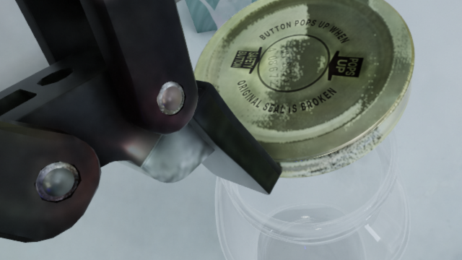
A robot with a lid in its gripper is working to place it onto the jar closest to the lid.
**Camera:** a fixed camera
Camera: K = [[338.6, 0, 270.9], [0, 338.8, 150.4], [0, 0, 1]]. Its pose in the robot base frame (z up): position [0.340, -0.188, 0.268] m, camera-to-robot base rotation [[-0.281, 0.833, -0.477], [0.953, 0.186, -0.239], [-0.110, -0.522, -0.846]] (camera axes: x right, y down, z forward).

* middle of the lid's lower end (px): (300,83)
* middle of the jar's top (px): (304,143)
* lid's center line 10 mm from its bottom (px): (293,61)
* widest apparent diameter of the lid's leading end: 212 px
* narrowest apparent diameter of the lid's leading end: 163 px
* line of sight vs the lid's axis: 40°
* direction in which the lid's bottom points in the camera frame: [0.27, 0.46, 0.85]
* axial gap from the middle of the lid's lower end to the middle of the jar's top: 15.3 mm
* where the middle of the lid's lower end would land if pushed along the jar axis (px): (301,112)
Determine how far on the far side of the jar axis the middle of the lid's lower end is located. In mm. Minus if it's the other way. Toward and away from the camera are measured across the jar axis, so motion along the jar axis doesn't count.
12.9
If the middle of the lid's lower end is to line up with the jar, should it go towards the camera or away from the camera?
towards
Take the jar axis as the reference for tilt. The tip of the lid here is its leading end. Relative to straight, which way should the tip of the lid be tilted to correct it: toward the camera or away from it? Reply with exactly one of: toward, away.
toward
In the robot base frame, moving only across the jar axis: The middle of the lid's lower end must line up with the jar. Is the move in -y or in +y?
+y
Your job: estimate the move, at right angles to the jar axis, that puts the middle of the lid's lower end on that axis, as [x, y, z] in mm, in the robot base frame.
[12.2, 4.0, 0.0]
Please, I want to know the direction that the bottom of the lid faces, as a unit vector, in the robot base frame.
[-0.10, 0.14, -0.99]
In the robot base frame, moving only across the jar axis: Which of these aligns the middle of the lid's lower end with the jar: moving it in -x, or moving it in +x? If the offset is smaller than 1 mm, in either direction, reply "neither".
+x
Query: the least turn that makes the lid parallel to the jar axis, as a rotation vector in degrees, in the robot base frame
[-8, -6, 0]
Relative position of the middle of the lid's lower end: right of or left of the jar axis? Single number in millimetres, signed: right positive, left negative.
-0.4
